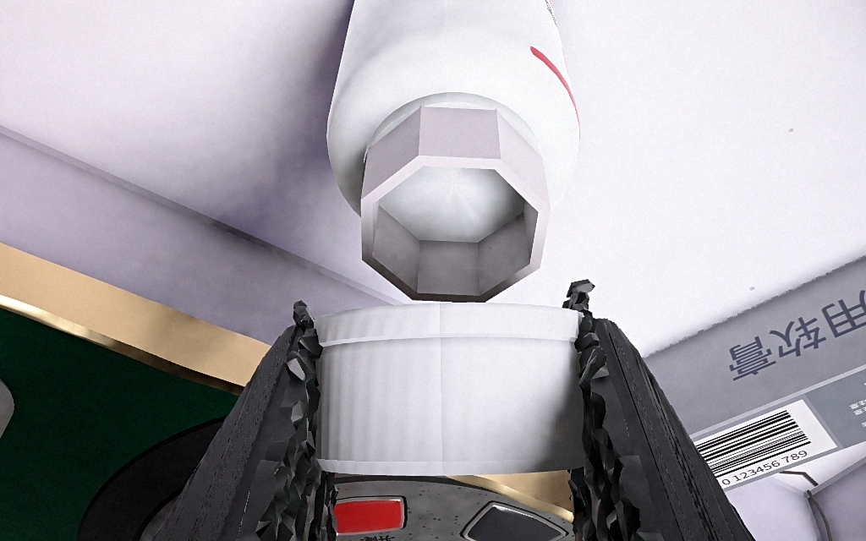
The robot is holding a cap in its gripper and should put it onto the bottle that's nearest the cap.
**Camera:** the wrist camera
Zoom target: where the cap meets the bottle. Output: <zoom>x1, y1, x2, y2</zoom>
<zoom>260, 31, 770, 541</zoom>
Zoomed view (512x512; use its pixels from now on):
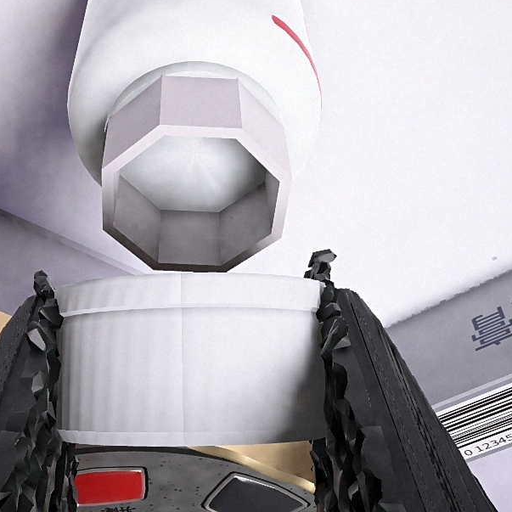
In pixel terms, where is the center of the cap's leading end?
(190, 291)
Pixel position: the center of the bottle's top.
(194, 204)
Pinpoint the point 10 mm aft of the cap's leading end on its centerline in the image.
(192, 385)
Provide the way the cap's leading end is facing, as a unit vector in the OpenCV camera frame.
[-0.01, -0.98, 0.18]
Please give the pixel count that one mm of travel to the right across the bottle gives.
8.1
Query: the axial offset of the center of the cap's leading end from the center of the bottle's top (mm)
15.5
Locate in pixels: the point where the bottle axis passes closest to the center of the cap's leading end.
(195, 294)
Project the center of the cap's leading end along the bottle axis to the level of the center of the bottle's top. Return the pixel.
(191, 202)
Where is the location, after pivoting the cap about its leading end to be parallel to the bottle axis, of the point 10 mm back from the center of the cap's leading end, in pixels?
(190, 362)
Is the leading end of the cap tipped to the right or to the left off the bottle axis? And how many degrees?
1 degree left
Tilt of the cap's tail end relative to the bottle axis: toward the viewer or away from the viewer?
Away
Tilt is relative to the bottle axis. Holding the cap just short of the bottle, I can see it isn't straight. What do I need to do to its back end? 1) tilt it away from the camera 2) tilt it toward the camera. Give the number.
2
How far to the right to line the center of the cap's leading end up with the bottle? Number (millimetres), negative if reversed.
0.5
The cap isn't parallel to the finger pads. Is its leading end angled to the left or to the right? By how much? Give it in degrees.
0 degrees
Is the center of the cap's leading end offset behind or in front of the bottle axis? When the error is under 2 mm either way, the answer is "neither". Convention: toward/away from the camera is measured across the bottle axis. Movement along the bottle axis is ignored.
neither
